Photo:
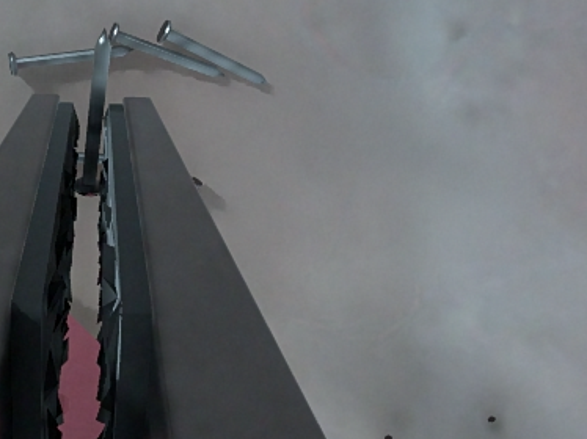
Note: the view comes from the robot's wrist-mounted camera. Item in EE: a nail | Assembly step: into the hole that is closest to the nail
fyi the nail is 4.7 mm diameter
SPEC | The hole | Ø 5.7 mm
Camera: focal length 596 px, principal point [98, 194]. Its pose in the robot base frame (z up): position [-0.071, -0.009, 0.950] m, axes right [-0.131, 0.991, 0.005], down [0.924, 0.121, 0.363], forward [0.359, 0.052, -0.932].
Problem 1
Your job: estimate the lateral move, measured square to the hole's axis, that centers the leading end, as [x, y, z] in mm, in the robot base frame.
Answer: [0.9, -5.9, 9.5]
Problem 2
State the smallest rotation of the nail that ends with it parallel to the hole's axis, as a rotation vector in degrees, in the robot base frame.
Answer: [2, -10, 6]
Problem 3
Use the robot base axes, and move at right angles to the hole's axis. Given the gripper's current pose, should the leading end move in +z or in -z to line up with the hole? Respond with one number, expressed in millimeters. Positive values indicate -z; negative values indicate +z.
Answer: -9.5
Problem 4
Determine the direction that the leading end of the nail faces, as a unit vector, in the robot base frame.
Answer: [0.98, 0.03, -0.18]
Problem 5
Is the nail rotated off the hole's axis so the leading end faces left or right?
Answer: Left
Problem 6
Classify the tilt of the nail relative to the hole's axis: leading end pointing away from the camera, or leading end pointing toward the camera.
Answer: Away
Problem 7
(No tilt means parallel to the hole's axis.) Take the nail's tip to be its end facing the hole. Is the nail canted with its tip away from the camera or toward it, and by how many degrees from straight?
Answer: Tip away from the camera, 11°
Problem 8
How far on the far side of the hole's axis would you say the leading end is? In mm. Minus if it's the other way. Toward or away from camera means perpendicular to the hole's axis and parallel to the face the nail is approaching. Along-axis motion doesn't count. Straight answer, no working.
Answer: 9.2
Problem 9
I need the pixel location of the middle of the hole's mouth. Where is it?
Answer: [52, 405]
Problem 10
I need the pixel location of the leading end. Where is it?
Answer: [88, 188]
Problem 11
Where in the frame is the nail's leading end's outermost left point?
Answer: [72, 188]
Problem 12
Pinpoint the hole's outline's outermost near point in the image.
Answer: [52, 418]
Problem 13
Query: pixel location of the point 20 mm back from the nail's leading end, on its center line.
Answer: [101, 58]
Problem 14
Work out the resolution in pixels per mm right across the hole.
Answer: 6.6
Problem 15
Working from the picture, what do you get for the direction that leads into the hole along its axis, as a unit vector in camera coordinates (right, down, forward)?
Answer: [0.01, 0.93, 0.36]
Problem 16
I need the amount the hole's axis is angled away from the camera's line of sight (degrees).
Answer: 49°
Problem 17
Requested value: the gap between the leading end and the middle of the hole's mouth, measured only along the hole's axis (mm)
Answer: 31.4 mm
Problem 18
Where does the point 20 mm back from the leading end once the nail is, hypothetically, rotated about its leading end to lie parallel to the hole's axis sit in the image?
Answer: [85, 50]
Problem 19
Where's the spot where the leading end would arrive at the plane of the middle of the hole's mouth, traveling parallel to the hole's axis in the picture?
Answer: [92, 365]
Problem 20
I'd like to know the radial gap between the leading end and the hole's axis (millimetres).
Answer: 11.3 mm
